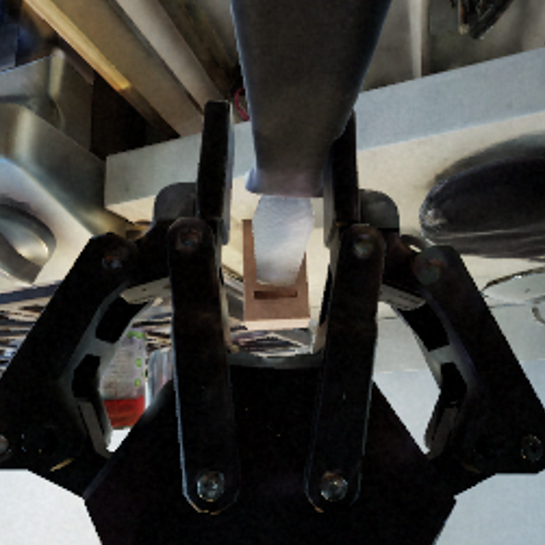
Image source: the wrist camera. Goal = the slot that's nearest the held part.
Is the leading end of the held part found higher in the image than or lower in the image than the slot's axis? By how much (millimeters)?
Higher, 5.5 mm

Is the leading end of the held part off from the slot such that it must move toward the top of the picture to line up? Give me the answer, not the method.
No

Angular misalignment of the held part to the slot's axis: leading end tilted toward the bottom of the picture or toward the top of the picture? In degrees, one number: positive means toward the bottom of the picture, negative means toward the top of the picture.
-0.9

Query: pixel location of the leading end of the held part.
[276, 284]

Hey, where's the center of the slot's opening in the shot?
[275, 294]

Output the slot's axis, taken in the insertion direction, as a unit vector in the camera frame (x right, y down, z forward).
[-0.04, 0.25, 0.97]

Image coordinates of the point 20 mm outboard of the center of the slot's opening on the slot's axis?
[275, 287]

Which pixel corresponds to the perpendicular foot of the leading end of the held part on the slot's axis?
[275, 292]

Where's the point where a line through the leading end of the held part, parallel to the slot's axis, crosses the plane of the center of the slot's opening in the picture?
[276, 287]
